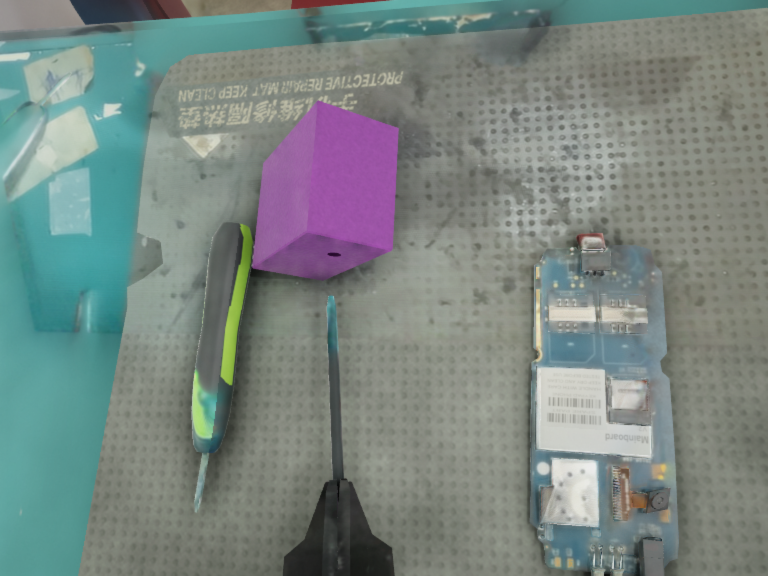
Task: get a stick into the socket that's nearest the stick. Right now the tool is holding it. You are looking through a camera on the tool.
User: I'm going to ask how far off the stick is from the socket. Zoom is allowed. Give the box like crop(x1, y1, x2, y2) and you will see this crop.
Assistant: crop(220, 210, 400, 390)
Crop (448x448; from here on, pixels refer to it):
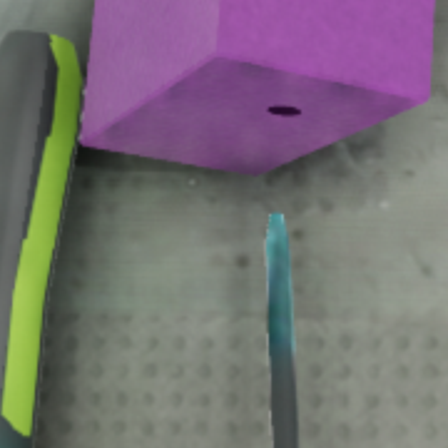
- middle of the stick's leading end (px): (276, 215)
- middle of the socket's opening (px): (284, 111)
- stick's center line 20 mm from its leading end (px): (281, 352)
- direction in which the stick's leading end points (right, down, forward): [-0.07, -0.95, 0.32]
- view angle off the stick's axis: 72°
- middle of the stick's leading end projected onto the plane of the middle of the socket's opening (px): (282, 126)
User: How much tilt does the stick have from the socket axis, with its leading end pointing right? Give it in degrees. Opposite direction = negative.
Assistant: -6
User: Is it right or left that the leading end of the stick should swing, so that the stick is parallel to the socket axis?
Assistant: right
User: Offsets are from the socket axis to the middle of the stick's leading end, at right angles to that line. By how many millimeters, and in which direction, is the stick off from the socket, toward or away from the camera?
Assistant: 8.3 mm away from the camera
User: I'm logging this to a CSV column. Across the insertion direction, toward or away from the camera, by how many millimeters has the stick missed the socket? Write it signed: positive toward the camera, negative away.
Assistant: -8.3
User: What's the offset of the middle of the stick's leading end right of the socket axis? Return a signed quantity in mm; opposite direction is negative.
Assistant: -0.1
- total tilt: 9°
